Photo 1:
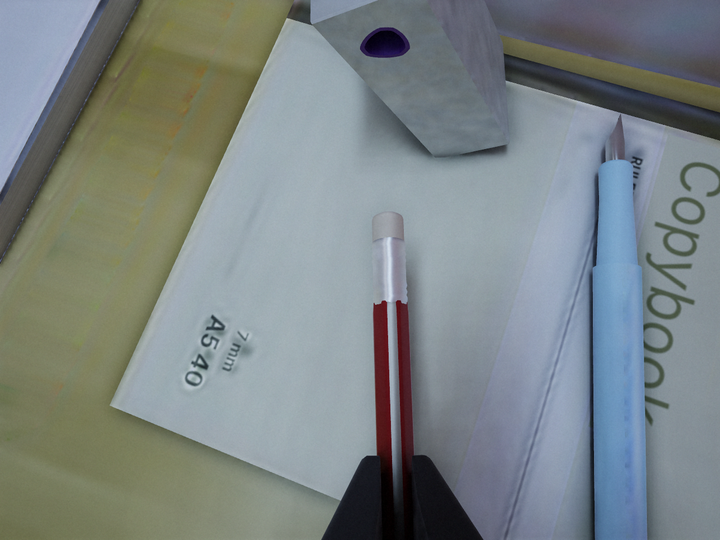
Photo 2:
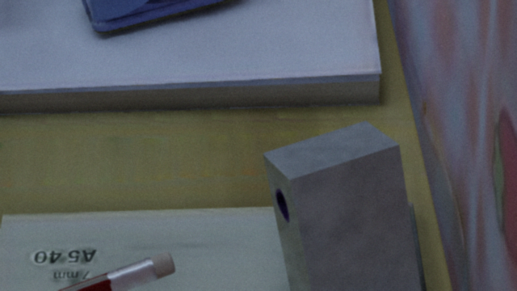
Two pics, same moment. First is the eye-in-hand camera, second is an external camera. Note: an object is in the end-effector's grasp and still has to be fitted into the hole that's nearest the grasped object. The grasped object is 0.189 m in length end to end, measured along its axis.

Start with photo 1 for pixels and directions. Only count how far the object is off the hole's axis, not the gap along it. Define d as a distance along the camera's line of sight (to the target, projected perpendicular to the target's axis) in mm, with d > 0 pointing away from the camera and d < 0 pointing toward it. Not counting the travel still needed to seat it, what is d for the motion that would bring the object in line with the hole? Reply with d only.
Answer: -8.9

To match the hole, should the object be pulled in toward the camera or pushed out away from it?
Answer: Pulled in

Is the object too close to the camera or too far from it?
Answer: Too far
